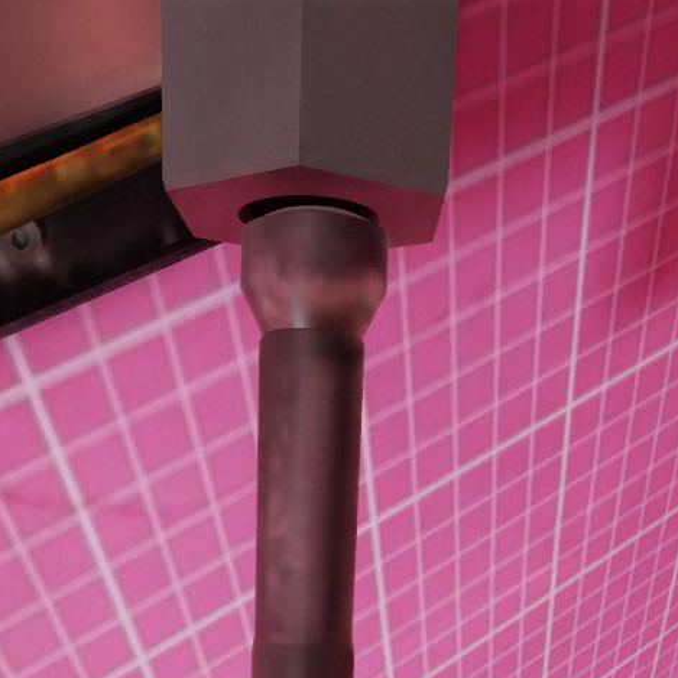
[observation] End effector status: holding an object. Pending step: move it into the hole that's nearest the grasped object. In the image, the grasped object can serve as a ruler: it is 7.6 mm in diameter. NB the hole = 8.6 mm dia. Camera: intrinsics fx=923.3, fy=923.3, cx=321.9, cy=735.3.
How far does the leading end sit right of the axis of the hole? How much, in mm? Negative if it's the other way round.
0
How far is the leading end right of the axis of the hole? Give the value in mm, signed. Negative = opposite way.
0
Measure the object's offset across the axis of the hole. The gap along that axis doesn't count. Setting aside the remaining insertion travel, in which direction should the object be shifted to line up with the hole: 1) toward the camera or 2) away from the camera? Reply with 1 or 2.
2
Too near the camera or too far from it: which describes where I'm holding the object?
Too near the camera.
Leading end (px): (315, 222)
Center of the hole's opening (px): (308, 218)
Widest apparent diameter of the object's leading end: 148 px
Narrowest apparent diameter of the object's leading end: 47 px
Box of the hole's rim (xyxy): [237, 195, 380, 238]
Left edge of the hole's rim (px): (237, 215)
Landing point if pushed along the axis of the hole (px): (317, 163)
